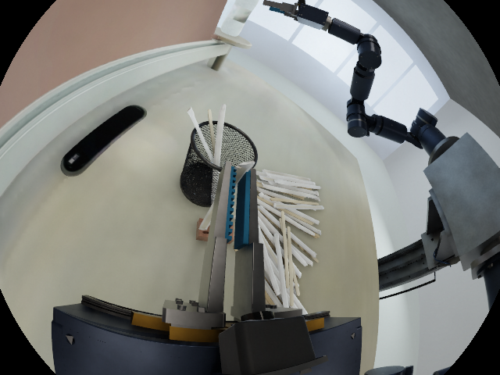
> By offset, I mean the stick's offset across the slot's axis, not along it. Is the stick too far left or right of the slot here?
left
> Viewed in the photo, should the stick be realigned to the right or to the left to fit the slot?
Right
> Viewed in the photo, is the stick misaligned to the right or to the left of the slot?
Left
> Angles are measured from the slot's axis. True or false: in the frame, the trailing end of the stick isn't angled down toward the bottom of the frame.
False
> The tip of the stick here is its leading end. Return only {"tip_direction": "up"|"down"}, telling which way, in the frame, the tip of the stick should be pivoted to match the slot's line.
{"tip_direction": "down"}
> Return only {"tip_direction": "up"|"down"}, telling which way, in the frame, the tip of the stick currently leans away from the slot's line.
{"tip_direction": "up"}
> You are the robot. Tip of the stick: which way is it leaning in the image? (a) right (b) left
a
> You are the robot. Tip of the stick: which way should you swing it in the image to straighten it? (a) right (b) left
b
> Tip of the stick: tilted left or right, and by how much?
Right by 4°
